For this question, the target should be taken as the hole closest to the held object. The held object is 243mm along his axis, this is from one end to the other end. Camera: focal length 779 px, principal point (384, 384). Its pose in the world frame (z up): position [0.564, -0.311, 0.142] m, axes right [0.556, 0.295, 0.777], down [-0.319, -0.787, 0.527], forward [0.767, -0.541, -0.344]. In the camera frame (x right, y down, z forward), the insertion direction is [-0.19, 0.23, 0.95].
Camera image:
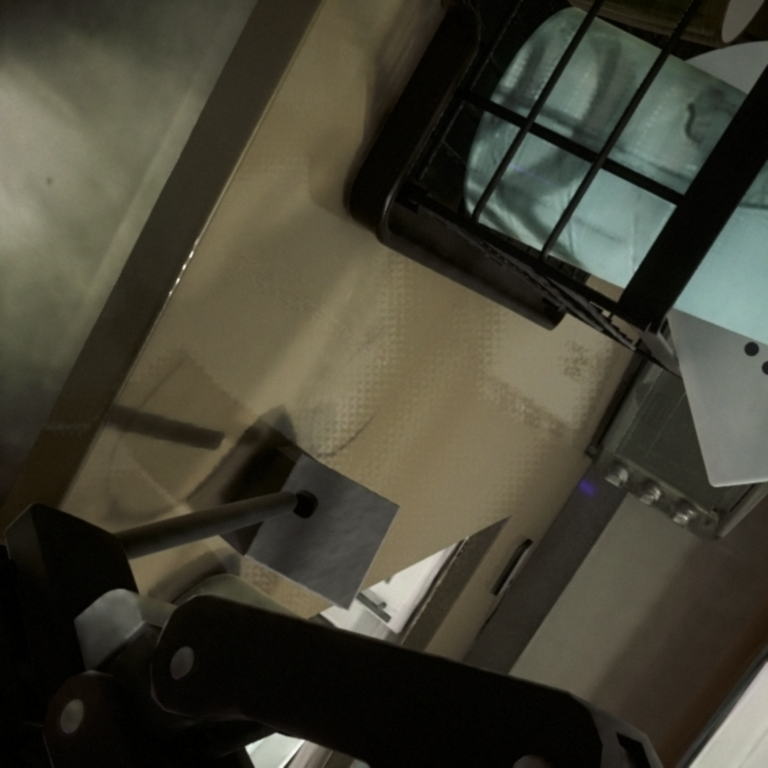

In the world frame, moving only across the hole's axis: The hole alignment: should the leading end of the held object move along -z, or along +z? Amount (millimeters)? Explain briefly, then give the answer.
Move right ≈ 6.9 mm, along [0.67, 0.16, 0.72]
Move down in the image ≈ 0.0 mm, along [-0.49, -0.64, 0.59]
z: 6.9 × 0.72 + 0.0 × 0.59 = 5.0 mm
Answer: +z, 5.0 mm

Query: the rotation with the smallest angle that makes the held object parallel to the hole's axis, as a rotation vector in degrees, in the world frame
[3, 11, -18]

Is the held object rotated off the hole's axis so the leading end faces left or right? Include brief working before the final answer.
Leading end at (288, 501)
50 mm back along its center line: (246, 512)
If it were straight, that would be at (299, 487)
The difference has a component of 51.7 px left
At about 3.14 px/mm, that's 51.7 / 3.14 = 16.5 mm
Its back end leans asin(16.5 / 50) = 19° that way, so its leading end points right
Answer: right

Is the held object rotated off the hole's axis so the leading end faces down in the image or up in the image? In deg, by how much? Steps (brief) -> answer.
Leading end at (288, 501)
50 mm back along its center line: (246, 512)
If it were straight, that would be at (299, 487)
The difference has a component of 25.4 px down in the image
At about 3.13 px/mm, that's 25.4 / 3.13 = 8.1 mm
Its back end leans asin(8.1 / 50) = 9° that way, so its leading end points up in the image
Answer: up, 9 degrees

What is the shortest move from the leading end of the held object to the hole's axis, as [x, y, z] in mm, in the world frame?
[4.6, 1.0, 5.0]

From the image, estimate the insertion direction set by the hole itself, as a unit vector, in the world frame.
[0.55, -0.76, -0.35]
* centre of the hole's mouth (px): (304, 503)
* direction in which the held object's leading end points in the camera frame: [0.15, 0.08, 0.99]
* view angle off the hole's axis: 7 degrees
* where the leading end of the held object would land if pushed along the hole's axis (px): (286, 503)
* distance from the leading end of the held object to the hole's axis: 6.9 mm
